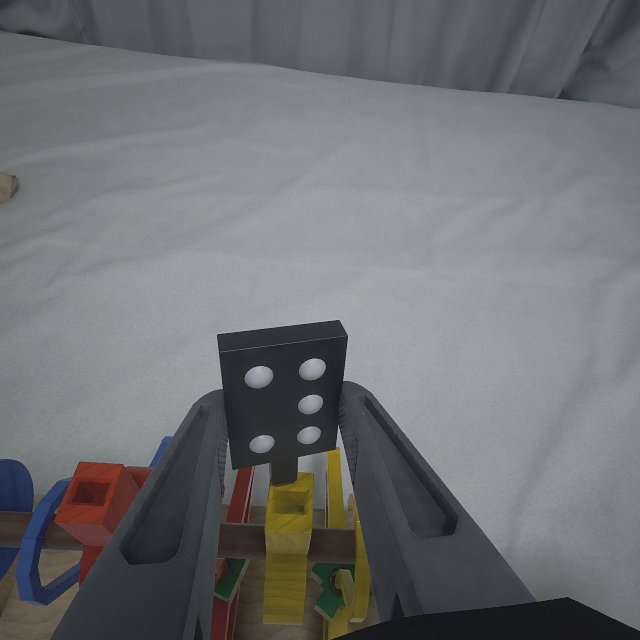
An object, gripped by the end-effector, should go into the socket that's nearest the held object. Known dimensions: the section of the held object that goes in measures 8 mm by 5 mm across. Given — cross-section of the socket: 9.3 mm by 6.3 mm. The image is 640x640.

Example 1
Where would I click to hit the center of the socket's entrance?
(290, 500)

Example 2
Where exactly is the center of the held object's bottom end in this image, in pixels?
(283, 481)

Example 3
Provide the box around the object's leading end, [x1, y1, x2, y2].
[271, 473, 295, 489]

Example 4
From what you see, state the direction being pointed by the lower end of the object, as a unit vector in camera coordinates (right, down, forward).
[-0.05, 0.82, 0.57]

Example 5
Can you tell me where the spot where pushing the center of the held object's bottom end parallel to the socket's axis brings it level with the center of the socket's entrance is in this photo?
(283, 484)

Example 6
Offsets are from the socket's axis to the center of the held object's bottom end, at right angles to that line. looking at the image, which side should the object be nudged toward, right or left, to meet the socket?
right

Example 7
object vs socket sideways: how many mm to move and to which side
2.4 mm, right

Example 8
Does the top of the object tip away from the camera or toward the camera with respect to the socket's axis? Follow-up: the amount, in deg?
away, 14°

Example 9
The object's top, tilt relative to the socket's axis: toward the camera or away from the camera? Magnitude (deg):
away, 14°

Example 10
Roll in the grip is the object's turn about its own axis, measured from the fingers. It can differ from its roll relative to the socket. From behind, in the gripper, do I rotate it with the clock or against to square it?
with

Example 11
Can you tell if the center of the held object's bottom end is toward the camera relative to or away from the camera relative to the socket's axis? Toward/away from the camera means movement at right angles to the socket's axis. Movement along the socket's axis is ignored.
away

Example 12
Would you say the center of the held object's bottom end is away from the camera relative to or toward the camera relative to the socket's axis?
away

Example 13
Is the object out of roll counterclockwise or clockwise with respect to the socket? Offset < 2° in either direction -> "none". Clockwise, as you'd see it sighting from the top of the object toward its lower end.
counterclockwise

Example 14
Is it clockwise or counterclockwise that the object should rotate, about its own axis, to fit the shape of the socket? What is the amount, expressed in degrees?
clockwise, 16°

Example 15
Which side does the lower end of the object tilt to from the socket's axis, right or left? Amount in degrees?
right, 1°

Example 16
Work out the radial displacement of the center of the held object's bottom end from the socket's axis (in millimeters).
5.3 mm
